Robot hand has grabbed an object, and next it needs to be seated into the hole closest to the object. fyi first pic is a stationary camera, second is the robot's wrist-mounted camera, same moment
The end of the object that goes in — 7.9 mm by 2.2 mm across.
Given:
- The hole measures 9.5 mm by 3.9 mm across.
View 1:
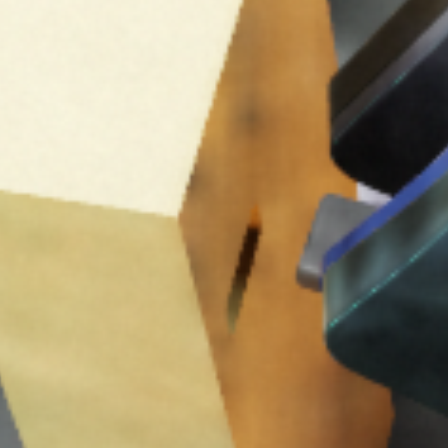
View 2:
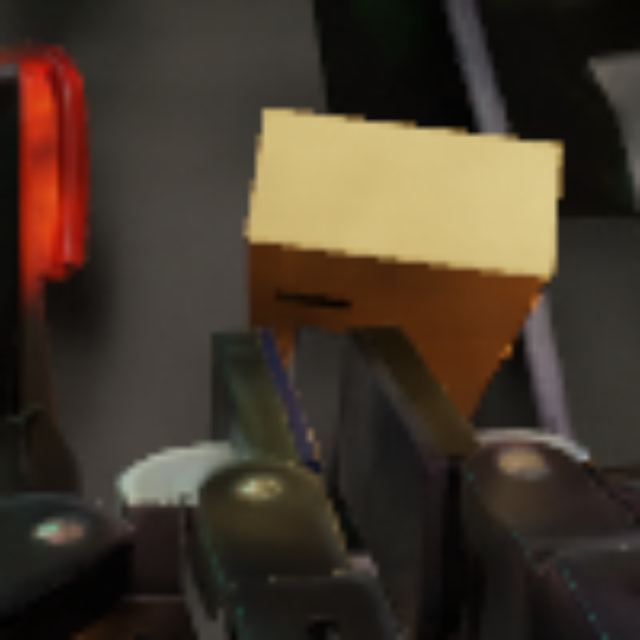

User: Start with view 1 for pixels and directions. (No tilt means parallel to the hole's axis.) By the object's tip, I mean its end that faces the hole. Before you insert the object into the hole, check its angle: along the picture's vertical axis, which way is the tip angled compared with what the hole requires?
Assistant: Up
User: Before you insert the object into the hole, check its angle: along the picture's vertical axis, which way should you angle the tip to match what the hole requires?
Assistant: Down
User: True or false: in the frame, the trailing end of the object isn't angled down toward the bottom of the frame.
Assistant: False
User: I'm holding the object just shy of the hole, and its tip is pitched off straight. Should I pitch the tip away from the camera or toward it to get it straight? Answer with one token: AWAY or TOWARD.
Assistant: AWAY
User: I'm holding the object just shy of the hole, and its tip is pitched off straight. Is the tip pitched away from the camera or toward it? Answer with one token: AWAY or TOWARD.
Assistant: TOWARD
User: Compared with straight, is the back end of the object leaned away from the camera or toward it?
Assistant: Away from the camera
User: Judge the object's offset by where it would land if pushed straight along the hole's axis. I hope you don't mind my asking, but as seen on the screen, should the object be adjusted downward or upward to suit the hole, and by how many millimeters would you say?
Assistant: Downward, 3 mm
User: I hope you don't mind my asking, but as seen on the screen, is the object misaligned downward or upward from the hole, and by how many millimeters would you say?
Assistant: Upward, 3 mm
